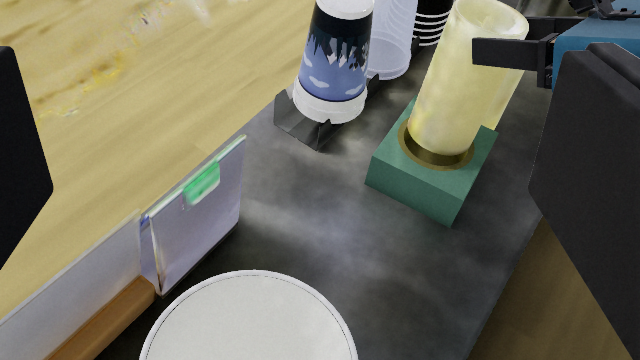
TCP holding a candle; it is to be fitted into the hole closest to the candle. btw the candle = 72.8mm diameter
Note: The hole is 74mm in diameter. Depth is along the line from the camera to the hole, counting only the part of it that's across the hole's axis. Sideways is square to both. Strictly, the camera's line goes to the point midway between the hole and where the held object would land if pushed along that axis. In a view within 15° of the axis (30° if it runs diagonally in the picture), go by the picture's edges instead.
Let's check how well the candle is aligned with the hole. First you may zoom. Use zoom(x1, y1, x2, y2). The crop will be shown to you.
zoom(300, 0, 560, 260)
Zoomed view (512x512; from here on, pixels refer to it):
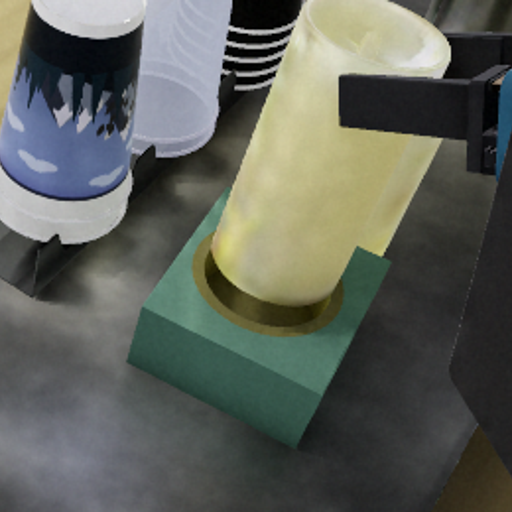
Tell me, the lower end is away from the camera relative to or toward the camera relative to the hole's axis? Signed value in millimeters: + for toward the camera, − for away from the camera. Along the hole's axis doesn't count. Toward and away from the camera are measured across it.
1
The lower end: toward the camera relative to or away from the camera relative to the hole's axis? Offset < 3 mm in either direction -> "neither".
neither
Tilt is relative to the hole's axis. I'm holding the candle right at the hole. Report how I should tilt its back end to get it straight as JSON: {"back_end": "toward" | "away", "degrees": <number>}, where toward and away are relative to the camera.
{"back_end": "toward", "degrees": 7.6}
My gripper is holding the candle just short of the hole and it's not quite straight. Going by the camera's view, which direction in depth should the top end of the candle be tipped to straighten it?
Toward the camera
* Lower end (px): (273, 263)
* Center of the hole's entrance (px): (267, 277)
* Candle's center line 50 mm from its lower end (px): (304, 192)
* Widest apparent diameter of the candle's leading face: 130 px
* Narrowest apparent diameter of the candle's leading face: 75 px
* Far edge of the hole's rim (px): (284, 237)
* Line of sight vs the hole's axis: 46.3 deg
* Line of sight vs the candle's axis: 54.7 deg
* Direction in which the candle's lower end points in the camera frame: [-0.19, 0.70, 0.69]
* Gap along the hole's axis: 13 mm
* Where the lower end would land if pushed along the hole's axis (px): (267, 278)
